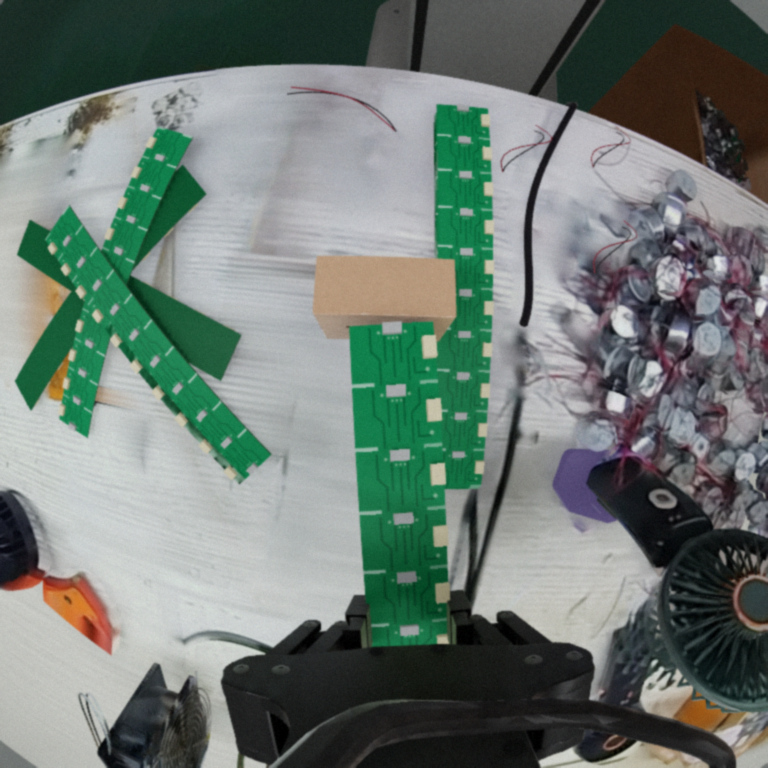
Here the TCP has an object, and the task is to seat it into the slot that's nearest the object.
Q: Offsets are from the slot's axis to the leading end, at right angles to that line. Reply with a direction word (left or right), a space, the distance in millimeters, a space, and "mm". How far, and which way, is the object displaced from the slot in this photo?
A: right 1.7 mm
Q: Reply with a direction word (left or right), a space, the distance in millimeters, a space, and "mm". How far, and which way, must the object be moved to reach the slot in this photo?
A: left 1.7 mm
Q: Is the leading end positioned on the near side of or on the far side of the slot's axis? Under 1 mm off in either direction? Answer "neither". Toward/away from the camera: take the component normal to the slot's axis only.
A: near side
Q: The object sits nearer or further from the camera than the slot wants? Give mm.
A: Nearer, 18.9 mm.
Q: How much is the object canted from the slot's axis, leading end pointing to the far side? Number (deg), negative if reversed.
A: 0
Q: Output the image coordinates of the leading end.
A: (391, 323)
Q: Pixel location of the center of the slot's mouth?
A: (386, 326)
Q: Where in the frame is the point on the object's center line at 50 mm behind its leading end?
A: (400, 463)
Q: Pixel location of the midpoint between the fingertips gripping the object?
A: (408, 615)
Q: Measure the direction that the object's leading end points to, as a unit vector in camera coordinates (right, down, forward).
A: [-0.06, -0.99, 0.12]
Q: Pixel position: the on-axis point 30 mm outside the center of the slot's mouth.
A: (385, 399)
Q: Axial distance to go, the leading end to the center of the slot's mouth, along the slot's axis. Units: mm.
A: 3.7 mm
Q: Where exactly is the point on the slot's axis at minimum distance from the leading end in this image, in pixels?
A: (386, 335)
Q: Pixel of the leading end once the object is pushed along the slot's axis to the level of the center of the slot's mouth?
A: (391, 313)
